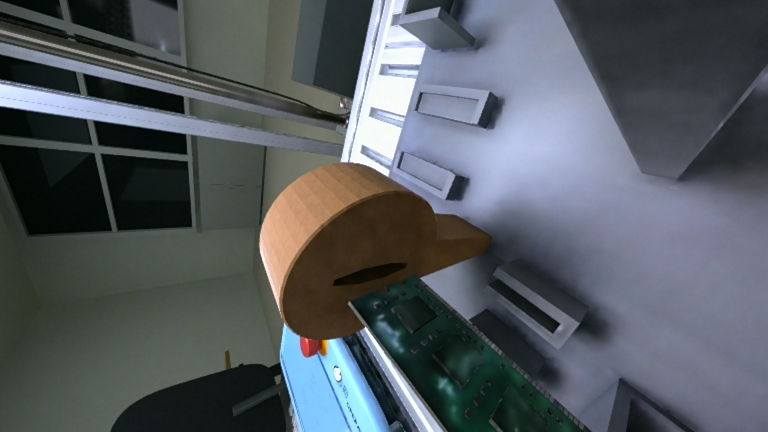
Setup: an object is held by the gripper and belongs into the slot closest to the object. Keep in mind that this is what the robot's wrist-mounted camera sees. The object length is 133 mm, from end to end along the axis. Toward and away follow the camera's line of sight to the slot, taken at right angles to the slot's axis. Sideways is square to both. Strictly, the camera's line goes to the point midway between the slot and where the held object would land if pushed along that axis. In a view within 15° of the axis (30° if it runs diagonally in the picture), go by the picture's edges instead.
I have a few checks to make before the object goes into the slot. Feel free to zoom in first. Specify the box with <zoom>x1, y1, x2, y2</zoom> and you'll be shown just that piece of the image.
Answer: <zoom>280, 122, 590, 432</zoom>
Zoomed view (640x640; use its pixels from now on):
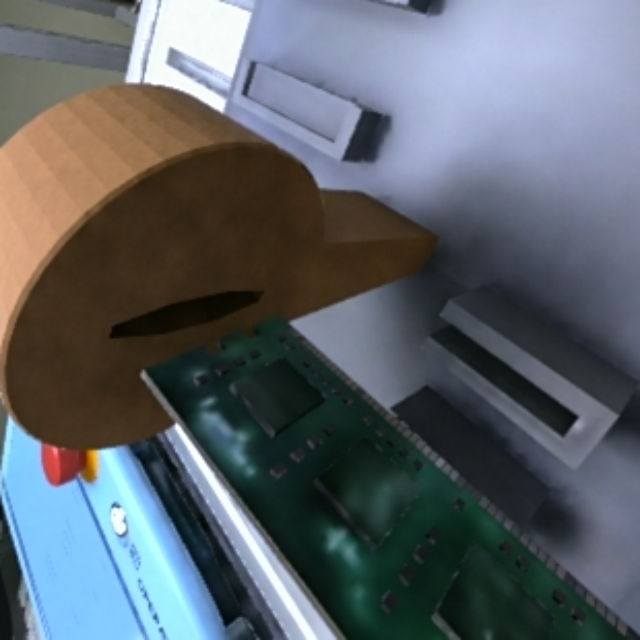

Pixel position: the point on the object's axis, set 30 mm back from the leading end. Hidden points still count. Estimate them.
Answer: (384, 513)

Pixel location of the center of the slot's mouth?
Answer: (195, 312)

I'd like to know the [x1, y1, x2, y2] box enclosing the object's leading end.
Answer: [140, 313, 278, 375]

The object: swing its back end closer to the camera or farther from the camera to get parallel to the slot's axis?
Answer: Closer

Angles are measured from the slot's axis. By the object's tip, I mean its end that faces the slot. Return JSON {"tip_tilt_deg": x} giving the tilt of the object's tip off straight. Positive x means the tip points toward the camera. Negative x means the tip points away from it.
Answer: {"tip_tilt_deg": 4}

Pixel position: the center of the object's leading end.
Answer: (219, 340)

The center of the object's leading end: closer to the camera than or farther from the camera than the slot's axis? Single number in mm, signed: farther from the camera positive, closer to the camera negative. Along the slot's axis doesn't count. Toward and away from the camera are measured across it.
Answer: -3.3

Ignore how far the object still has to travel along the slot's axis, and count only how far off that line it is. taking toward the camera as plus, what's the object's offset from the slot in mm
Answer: +3.3 mm

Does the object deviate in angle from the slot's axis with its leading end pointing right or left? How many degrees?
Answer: Left, 3°

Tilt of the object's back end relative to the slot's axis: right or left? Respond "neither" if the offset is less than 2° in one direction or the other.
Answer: Right

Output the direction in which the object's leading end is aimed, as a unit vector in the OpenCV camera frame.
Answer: [-0.63, -0.48, 0.61]

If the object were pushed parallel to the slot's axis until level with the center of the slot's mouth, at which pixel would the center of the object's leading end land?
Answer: (188, 303)

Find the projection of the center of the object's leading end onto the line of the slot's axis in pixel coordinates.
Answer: (226, 348)

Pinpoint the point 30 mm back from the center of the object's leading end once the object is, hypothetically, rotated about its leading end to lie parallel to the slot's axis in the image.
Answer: (374, 523)

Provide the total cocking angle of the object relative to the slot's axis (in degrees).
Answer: 5°
